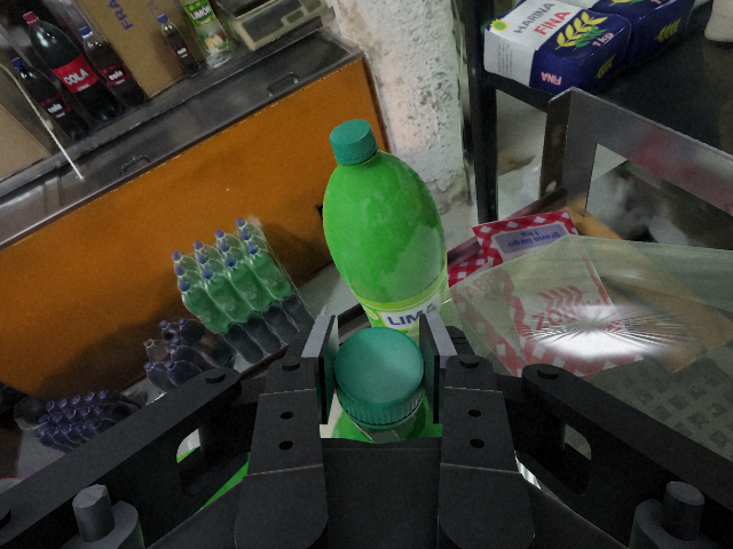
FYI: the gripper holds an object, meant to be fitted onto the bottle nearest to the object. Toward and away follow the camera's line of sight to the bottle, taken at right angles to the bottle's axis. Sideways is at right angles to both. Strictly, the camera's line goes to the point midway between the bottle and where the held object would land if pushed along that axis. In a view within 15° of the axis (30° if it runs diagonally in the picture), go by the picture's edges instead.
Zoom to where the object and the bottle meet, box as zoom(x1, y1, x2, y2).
zoom(310, 320, 460, 470)
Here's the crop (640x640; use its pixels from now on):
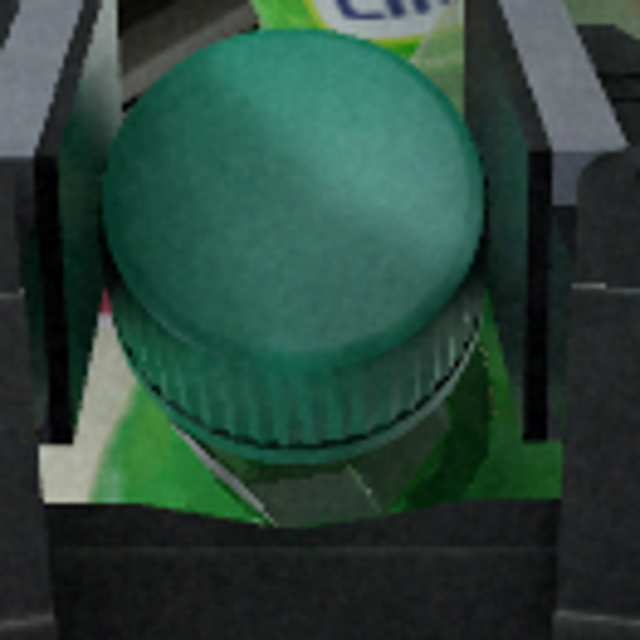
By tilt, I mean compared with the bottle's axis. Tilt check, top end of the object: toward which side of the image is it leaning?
Right
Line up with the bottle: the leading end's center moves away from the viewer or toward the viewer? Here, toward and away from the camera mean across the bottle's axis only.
Away
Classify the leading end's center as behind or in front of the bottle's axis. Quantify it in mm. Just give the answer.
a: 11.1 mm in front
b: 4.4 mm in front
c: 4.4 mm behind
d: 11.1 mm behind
b
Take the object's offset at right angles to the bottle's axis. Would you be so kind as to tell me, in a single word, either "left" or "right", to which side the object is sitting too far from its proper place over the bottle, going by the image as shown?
right
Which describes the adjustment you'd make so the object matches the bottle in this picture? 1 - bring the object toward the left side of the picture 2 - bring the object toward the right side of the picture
1
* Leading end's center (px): (296, 278)
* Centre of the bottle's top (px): (290, 347)
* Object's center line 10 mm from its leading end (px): (293, 222)
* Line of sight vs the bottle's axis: 26°
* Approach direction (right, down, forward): [0.27, 0.61, 0.75]
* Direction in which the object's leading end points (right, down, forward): [0.04, 0.65, 0.76]
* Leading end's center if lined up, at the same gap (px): (235, 262)
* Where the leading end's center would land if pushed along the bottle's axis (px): (346, 364)
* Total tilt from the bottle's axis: 13°
